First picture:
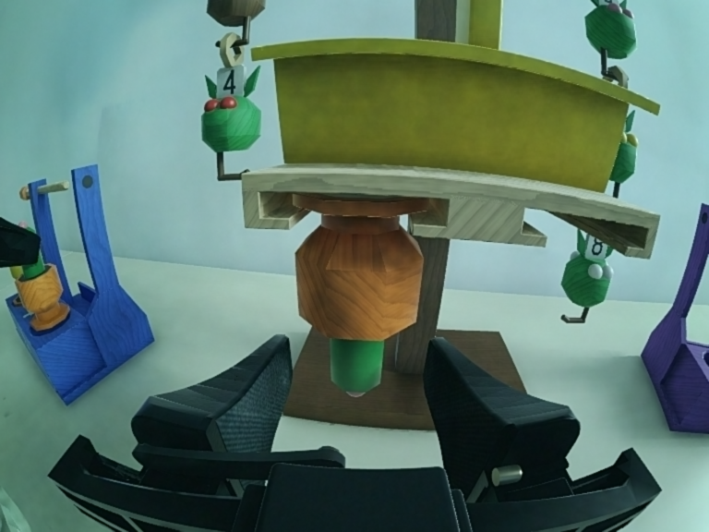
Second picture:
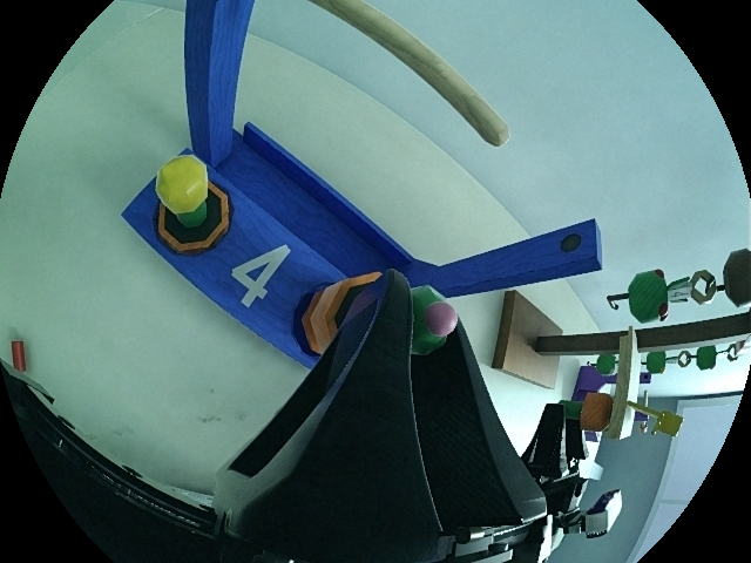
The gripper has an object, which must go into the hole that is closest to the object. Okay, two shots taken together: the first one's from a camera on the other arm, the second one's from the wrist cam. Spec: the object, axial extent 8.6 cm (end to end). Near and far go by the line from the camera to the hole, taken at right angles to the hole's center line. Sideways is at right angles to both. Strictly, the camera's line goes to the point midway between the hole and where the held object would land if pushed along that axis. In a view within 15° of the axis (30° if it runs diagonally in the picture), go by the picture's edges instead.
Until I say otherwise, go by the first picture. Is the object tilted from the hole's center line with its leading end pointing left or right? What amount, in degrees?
0°

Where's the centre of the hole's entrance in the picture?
(49, 321)

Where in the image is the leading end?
(50, 318)

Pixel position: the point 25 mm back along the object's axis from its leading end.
(40, 291)

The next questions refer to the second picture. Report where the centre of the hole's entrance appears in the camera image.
(332, 324)

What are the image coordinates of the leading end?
(339, 323)

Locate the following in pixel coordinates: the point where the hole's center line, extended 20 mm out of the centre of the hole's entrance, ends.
(346, 324)

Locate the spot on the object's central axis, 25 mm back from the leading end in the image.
(358, 323)

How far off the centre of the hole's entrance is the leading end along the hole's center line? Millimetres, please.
3 mm

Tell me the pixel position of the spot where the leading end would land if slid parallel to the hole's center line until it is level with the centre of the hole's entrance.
(337, 323)

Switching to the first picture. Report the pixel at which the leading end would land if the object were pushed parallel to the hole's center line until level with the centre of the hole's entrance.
(51, 321)
